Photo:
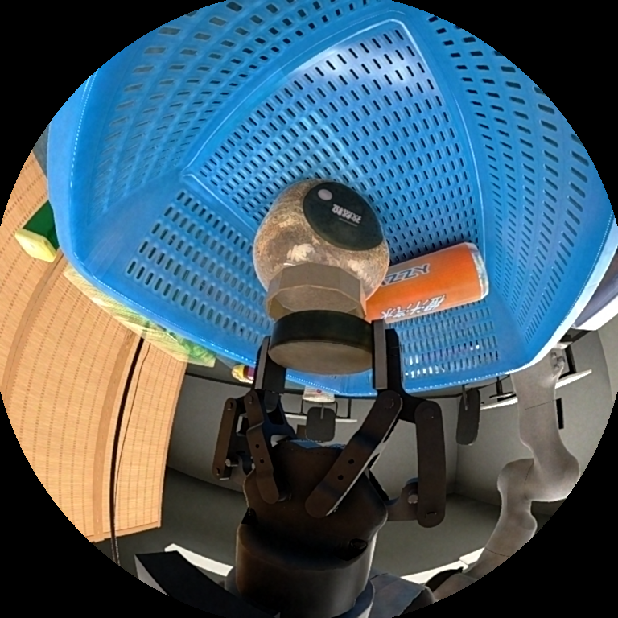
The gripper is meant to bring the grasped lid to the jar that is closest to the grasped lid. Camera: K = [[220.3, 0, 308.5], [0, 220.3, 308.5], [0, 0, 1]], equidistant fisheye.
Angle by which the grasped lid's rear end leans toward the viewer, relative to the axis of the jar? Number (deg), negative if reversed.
1
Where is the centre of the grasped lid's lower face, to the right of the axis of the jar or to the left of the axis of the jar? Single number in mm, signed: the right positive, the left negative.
7.5
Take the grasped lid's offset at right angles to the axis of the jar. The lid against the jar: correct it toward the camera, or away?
toward the camera
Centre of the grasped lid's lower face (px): (325, 335)
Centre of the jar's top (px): (314, 315)
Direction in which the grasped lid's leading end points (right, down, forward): [0.10, -0.85, 0.51]
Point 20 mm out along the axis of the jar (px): (310, 347)
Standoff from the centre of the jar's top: 5.9 mm
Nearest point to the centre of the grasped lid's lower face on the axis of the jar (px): (313, 324)
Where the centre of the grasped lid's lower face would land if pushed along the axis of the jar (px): (325, 327)
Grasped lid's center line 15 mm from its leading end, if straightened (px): (323, 358)
